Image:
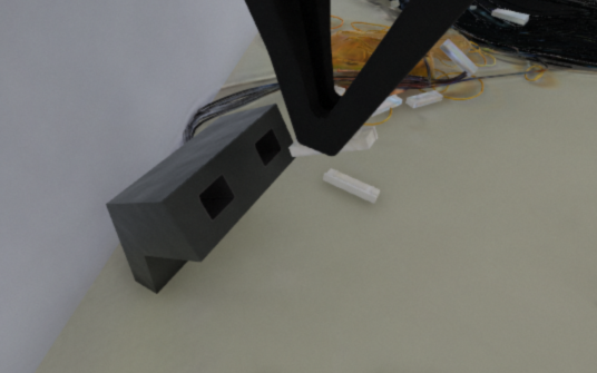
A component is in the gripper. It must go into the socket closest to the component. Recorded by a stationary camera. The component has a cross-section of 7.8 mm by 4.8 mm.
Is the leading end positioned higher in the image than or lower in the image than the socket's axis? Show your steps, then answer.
Leading end at (293, 146), socket at (268, 147)
Gap along the axis ≈ 9.1 mm
Pushed straight in, it lands at (275, 149)
Its miss has a component of 3.3 px toward the bottom of the picture
Scale that way ≈ 2.64 px/mm
Offset = 3.3 / 2.64 = 1.2 mm
Answer: Lower
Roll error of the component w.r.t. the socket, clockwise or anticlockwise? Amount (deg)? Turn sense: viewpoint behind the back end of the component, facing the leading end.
Clockwise, 2°
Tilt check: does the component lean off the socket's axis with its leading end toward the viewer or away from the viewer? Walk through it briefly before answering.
Leading end at (293, 146)
30 mm back along its center line: (369, 137)
If it were straight, that would be at (367, 136)
The difference has a component of 2.2 px away from the viewer
At about 1.41 px/mm, that's 2.2 / 1.41 = 1.6 mm
Its back end leans asin(1.6 / 30) = 3° that way, so its leading end points toward the viewer
Answer: Toward
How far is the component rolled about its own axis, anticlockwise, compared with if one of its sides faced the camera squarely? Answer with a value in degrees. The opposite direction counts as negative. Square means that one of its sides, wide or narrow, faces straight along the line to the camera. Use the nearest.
24
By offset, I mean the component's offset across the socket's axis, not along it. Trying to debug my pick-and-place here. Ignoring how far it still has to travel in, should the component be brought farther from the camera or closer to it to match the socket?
Closer
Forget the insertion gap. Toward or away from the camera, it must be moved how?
Toward the camera
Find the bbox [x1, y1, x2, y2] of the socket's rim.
[253, 128, 281, 166]
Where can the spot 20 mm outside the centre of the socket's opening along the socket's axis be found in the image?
(311, 140)
